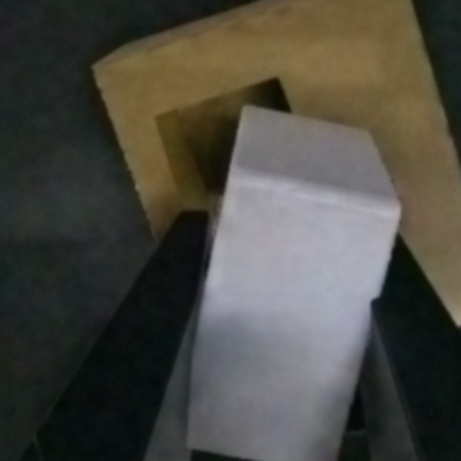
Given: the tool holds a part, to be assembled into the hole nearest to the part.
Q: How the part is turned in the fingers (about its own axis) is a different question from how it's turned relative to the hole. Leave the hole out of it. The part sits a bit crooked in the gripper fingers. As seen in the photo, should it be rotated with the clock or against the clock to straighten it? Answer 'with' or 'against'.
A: against
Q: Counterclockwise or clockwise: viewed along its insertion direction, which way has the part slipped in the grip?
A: It has slipped clockwise in the grip.
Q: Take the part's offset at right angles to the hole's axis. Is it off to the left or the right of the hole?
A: right
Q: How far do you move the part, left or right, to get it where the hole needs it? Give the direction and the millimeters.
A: 5.0 mm left
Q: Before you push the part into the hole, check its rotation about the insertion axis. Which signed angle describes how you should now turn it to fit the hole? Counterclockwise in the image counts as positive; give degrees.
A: +30°
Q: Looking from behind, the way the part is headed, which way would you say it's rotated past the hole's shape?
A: Clockwise.
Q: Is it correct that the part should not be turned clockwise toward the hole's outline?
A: Yes
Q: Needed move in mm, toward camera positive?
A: 2.3 mm
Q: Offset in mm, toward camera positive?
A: -2.3 mm
